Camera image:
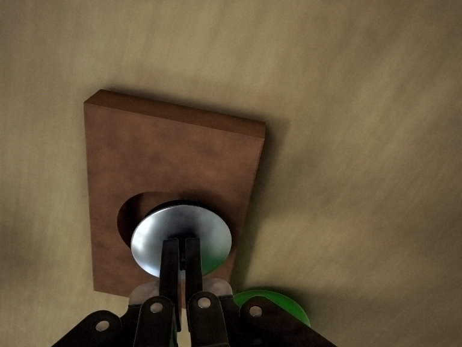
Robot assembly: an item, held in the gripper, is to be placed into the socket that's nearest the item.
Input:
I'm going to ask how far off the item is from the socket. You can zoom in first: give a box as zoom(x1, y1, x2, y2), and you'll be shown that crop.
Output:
zoom(90, 110, 320, 340)
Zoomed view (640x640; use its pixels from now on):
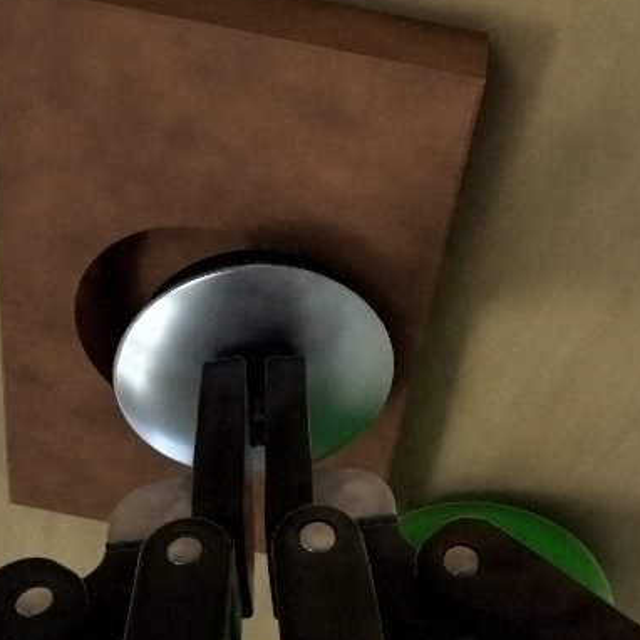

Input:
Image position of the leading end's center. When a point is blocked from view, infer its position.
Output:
(255, 347)

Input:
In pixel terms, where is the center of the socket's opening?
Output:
(204, 336)

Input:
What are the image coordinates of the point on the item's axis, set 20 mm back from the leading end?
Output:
(257, 424)

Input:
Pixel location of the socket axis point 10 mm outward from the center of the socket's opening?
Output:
(190, 371)

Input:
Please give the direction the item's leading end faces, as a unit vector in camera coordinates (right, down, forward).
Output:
[-0.13, -0.52, 0.84]

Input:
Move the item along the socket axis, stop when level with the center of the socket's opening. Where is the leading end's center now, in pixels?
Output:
(261, 328)

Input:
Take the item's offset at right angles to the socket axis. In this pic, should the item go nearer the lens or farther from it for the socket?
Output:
Farther

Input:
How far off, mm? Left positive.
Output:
-9.9 mm

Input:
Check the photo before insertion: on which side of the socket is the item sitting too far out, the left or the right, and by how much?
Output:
The right, 9.9 mm

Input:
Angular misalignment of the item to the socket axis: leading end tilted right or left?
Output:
Left

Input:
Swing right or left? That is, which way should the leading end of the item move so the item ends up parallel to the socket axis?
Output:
Right

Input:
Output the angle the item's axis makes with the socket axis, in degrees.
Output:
13 degrees
